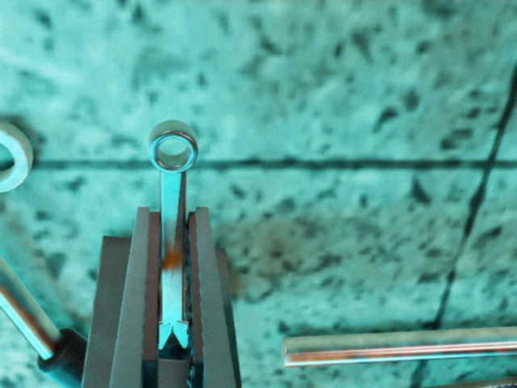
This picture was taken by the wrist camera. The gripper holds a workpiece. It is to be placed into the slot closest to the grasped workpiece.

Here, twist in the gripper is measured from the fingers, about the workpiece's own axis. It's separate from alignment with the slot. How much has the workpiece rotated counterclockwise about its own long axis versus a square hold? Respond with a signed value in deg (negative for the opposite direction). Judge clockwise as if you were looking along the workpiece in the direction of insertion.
1
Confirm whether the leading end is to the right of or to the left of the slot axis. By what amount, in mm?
Left, 3.4 mm
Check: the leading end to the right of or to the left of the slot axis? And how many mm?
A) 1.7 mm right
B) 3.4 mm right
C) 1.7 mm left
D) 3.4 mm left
D
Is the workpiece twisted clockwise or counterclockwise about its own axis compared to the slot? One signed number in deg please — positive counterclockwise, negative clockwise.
1
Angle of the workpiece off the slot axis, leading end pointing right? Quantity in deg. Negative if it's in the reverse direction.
9
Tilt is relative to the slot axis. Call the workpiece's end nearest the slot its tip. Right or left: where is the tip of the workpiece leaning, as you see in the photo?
right
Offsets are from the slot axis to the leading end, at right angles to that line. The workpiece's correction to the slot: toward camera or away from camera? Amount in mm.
Away from camera, 2.3 mm.
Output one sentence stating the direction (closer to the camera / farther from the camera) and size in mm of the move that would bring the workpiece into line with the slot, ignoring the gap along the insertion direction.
Move it 2.3 mm farther from the camera.
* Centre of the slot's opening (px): (181, 352)
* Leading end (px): (172, 344)
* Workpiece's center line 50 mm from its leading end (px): (172, 219)
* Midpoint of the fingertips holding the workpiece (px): (172, 236)
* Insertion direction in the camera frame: [-0.23, 0.81, 0.53]
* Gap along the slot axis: 5.4 mm
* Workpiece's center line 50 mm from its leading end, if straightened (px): (199, 224)
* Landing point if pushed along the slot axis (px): (169, 355)
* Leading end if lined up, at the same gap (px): (183, 341)
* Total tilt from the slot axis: 9 deg
